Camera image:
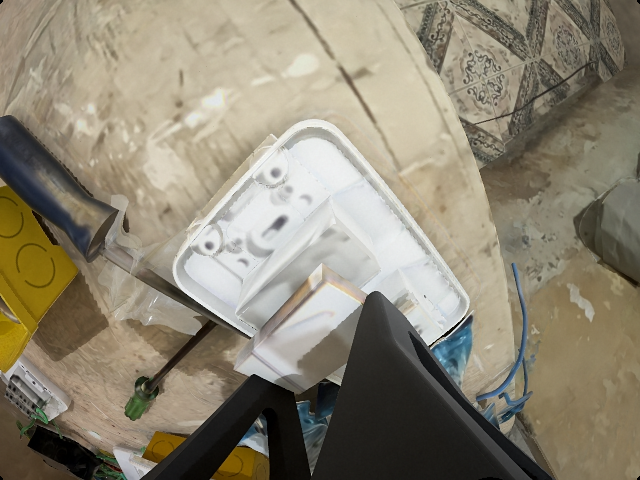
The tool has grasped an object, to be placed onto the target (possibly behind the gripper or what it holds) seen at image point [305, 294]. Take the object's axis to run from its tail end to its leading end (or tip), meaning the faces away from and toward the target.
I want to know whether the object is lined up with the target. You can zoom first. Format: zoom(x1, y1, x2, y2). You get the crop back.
zoom(120, 140, 390, 410)
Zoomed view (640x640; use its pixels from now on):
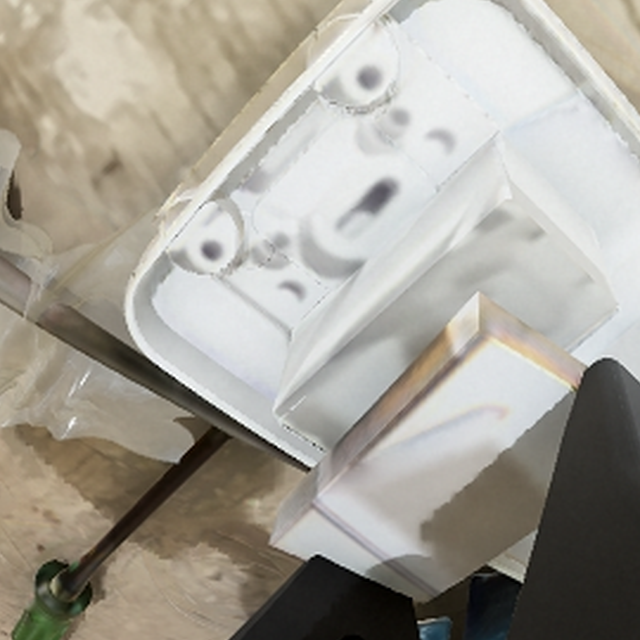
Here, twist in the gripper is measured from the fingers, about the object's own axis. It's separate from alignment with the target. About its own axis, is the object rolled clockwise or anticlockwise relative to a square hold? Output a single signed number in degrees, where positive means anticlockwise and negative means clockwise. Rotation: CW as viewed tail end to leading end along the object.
7
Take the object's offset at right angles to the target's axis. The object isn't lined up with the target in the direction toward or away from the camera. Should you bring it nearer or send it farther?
Nearer
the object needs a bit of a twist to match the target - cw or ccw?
cw
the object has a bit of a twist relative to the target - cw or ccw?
ccw
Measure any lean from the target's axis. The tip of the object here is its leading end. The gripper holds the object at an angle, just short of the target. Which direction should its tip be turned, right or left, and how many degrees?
Left, 6 degrees
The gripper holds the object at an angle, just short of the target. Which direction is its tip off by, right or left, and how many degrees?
Right, 6 degrees
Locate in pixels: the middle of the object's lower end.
(449, 465)
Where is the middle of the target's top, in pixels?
(438, 366)
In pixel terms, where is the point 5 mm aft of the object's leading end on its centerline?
(448, 493)
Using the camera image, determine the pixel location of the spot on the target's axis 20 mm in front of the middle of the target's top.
(450, 475)
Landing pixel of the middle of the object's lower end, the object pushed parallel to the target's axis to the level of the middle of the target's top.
(444, 420)
